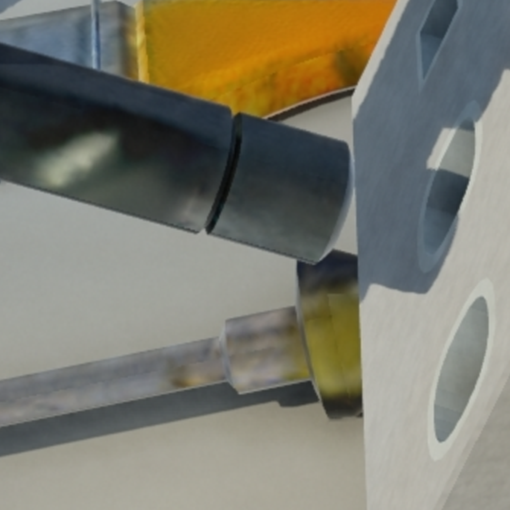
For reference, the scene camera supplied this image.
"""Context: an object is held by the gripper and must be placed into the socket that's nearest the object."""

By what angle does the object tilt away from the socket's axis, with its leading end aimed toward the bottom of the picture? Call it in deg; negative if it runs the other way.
-2
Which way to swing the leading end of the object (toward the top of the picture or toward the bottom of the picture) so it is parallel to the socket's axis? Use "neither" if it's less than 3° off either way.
neither
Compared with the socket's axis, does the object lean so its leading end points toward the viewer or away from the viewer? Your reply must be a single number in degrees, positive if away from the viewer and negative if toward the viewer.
-2
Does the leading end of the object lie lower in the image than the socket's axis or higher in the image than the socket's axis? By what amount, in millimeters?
4.7 mm lower
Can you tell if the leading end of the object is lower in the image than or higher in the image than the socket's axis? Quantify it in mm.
4.7 mm lower
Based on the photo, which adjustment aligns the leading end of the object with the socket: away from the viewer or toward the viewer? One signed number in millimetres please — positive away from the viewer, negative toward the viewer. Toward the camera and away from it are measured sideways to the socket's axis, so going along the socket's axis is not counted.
+8.3
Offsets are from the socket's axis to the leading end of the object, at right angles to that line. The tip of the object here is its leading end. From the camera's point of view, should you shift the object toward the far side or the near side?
The far side
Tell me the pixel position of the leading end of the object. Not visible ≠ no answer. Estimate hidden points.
(340, 206)
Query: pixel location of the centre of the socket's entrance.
(449, 186)
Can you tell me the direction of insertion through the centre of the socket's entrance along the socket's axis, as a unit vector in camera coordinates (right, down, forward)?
[0.93, 0.30, 0.20]
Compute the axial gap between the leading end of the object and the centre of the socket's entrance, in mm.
11.1
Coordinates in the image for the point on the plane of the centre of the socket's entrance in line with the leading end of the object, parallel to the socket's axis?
(454, 242)
